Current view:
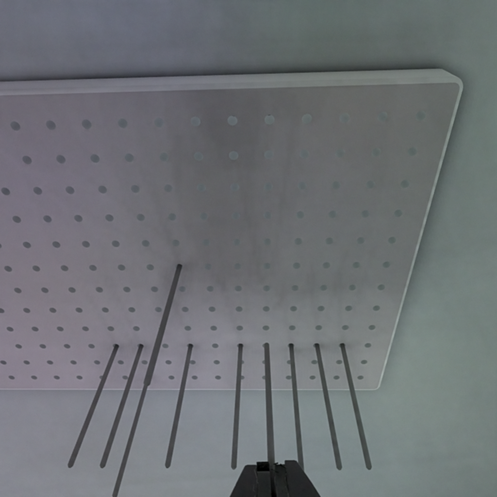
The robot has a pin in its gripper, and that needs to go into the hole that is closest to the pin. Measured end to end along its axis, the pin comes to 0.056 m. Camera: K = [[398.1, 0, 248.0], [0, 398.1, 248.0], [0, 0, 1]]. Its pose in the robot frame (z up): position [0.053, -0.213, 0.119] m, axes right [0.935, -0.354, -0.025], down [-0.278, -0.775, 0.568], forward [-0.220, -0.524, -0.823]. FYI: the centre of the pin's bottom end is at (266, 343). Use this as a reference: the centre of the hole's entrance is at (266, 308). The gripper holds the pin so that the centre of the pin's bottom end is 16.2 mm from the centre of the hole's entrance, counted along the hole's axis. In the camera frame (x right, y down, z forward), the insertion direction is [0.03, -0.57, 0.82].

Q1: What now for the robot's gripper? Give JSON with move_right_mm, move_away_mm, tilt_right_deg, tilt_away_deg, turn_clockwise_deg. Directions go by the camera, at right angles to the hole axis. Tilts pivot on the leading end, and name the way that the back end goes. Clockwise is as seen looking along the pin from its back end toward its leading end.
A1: {"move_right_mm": 0.1, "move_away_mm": -0.4, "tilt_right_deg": -1, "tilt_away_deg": 11, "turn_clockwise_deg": 0}

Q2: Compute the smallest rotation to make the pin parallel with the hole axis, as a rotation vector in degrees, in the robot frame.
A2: [10, -4, 0]

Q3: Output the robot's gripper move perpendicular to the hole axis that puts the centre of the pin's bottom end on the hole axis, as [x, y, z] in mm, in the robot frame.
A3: [0.2, 0.3, 0.0]

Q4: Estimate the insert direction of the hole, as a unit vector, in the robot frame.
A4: [0.00, 0.00, -1.00]

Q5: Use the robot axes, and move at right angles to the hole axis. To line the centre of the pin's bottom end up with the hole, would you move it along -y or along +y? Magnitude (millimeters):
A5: 0 mm

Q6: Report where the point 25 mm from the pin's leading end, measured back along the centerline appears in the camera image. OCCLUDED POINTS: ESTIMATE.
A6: (268, 400)

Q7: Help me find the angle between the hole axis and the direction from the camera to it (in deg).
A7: 43.2

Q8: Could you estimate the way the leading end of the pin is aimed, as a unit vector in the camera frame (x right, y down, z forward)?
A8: [0.02, -0.40, 0.92]

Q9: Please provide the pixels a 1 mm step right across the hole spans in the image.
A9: 2.8

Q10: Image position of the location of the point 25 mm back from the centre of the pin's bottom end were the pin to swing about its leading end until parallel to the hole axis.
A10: (267, 412)

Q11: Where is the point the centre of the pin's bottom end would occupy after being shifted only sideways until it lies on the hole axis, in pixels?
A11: (266, 342)

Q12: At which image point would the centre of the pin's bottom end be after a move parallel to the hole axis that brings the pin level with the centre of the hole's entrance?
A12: (266, 309)

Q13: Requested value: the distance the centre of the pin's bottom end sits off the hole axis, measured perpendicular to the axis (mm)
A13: 0
